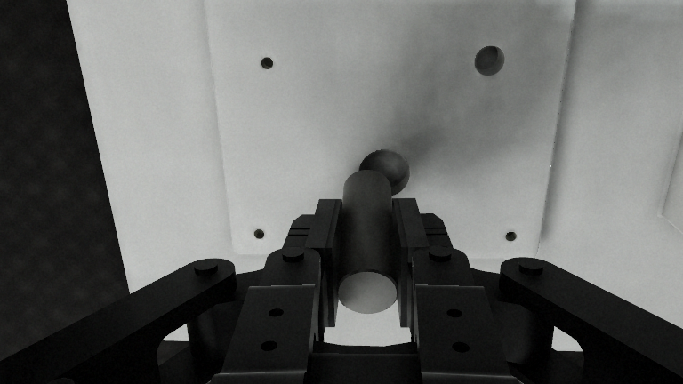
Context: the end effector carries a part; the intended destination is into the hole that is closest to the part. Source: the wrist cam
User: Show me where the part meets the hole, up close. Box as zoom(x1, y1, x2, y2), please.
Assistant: zoom(280, 100, 480, 300)
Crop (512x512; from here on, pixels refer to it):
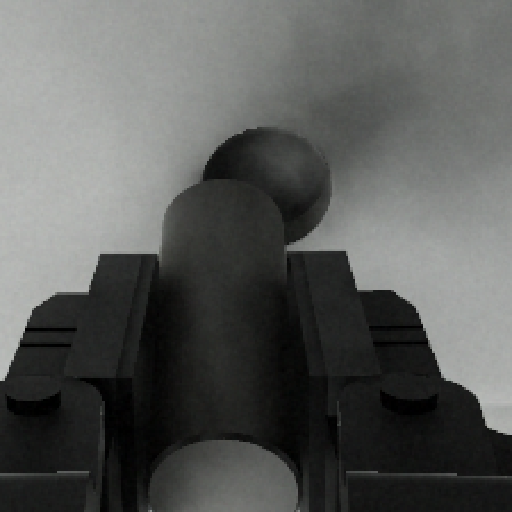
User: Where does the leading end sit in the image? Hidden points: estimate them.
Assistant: (222, 228)
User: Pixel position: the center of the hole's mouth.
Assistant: (266, 189)
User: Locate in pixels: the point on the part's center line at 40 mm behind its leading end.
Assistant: (222, 433)
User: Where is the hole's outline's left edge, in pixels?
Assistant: (201, 189)
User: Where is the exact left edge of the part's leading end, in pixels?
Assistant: (161, 229)
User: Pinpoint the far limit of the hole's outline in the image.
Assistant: (265, 248)
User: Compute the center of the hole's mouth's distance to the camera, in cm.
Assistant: 17.7 cm
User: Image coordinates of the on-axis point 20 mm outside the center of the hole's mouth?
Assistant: (268, 250)
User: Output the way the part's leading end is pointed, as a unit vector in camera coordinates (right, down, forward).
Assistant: [0.04, -0.55, 0.83]
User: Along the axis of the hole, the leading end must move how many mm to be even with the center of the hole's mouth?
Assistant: 3.8 mm
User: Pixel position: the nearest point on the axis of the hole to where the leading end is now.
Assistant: (266, 199)
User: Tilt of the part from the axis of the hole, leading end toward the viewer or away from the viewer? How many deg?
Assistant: Toward, 10°
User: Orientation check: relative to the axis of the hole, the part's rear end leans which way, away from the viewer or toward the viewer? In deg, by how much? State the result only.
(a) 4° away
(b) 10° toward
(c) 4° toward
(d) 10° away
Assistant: d
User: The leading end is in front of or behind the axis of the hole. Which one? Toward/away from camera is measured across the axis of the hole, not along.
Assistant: Behind
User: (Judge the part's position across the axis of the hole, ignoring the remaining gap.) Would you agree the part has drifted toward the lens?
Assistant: No
